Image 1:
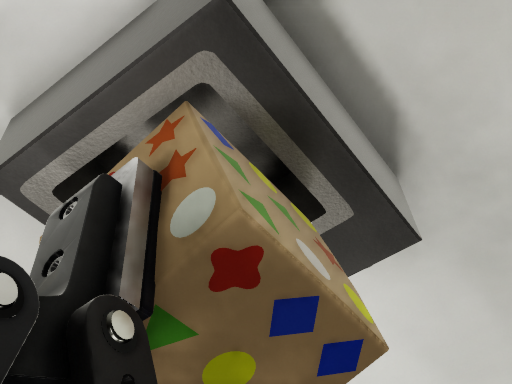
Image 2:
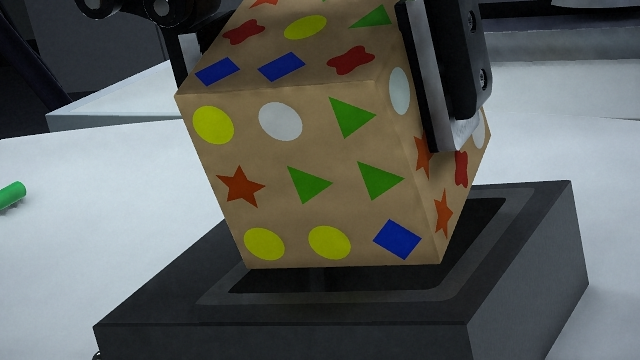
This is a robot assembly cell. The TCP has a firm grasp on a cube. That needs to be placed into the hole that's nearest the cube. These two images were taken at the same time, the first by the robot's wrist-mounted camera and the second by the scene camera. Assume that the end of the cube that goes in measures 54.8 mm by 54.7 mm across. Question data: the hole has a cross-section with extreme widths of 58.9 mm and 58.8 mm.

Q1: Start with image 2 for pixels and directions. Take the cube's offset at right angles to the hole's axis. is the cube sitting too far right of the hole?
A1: yes
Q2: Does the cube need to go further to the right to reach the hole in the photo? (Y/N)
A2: N
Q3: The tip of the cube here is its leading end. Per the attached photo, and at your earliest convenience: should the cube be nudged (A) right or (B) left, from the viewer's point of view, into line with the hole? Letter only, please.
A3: B
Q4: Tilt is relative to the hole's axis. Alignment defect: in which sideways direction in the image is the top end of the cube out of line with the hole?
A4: Left
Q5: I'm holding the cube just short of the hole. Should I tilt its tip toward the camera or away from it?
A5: Toward the camera.
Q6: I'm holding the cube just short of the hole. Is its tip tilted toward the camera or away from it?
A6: Away from the camera.
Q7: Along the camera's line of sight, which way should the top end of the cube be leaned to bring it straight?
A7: Away from the camera
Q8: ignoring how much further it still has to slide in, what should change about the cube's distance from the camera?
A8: make it closer
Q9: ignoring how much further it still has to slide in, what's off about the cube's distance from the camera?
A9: it's too far
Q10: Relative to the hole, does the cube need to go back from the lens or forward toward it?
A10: Forward toward the lens, 0.7 mm.
